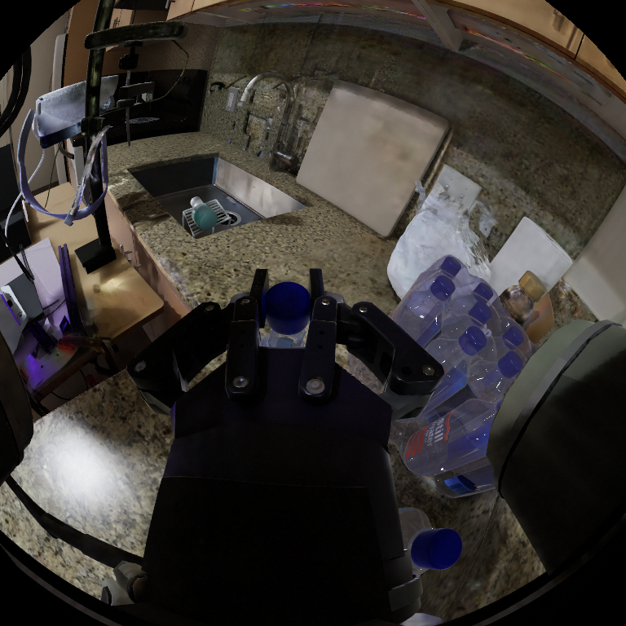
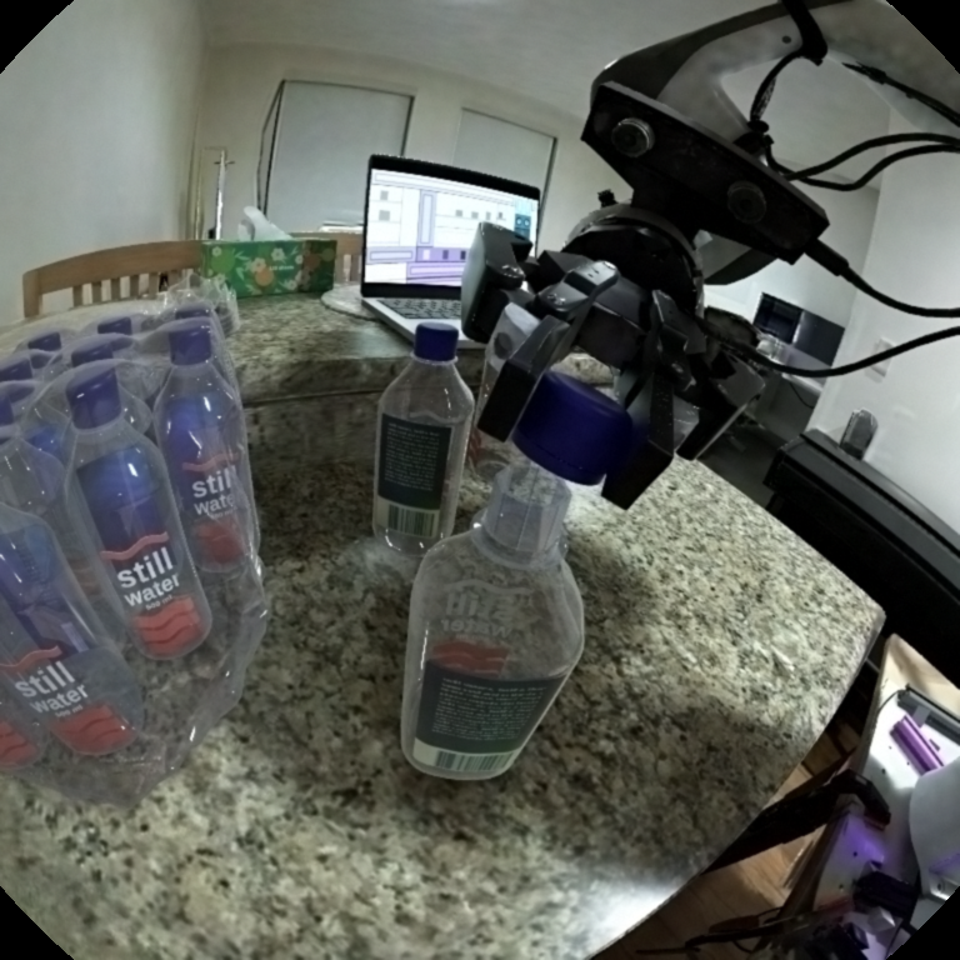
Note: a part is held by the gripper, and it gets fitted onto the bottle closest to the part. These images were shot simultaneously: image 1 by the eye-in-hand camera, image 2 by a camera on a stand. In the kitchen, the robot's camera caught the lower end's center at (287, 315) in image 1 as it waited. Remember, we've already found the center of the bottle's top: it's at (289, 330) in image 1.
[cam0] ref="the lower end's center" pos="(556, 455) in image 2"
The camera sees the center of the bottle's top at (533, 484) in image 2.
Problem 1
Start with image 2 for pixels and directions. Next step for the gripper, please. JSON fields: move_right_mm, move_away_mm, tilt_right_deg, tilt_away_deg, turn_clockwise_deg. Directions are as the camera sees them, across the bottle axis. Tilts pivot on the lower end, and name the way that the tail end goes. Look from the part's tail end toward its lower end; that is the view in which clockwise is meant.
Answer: {"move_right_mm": -3.9, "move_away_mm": 1.9, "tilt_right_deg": -13, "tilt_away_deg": -8, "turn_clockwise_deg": 0}
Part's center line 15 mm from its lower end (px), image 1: (287, 302)
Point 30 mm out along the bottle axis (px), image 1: (300, 300)
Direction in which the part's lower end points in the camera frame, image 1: [-0.07, 0.55, 0.83]
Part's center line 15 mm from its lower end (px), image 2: (581, 409)
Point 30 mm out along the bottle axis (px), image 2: (558, 392)
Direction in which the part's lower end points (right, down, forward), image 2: [-0.41, 0.81, 0.42]
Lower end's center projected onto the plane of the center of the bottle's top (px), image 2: (545, 491)
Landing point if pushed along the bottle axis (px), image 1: (284, 327)
